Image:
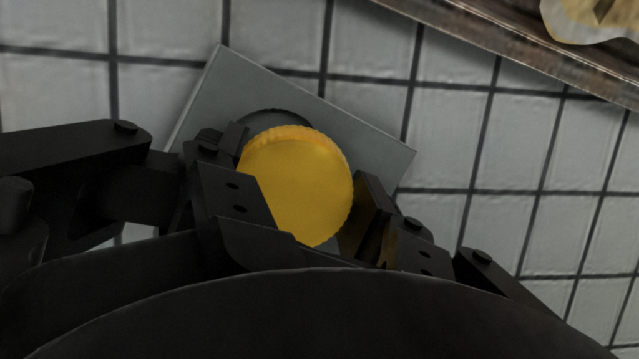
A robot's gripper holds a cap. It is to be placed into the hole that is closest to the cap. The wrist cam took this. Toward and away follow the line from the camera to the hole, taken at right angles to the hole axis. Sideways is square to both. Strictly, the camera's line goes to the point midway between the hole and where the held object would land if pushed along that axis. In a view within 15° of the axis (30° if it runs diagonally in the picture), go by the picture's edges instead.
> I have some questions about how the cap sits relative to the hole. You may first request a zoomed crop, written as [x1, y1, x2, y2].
[190, 90, 390, 290]
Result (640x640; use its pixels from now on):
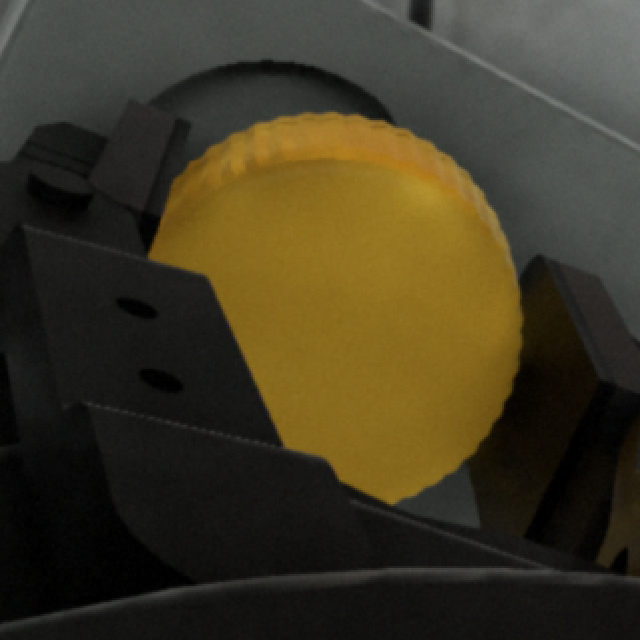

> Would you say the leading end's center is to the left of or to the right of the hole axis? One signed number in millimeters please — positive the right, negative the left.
2.8

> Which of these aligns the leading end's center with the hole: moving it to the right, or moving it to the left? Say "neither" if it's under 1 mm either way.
Left

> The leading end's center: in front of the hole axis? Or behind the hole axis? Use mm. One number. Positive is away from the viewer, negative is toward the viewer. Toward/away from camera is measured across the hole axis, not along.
2.0

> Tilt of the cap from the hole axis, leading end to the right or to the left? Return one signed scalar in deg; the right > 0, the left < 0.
9.3

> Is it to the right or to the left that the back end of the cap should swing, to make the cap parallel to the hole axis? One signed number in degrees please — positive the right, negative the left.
9.3

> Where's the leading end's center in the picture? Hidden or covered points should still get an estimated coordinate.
(324, 296)

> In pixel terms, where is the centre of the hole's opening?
(262, 240)

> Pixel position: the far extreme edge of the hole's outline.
(344, 381)

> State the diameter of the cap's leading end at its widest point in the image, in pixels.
381

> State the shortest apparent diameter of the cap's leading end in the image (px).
356

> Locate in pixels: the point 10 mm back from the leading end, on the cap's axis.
(326, 331)

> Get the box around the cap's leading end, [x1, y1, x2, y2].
[133, 111, 513, 467]

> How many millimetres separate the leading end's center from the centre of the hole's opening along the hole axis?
18.9 mm

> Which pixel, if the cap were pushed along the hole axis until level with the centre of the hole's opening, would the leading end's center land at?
(291, 242)

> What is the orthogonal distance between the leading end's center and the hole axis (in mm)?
3.4
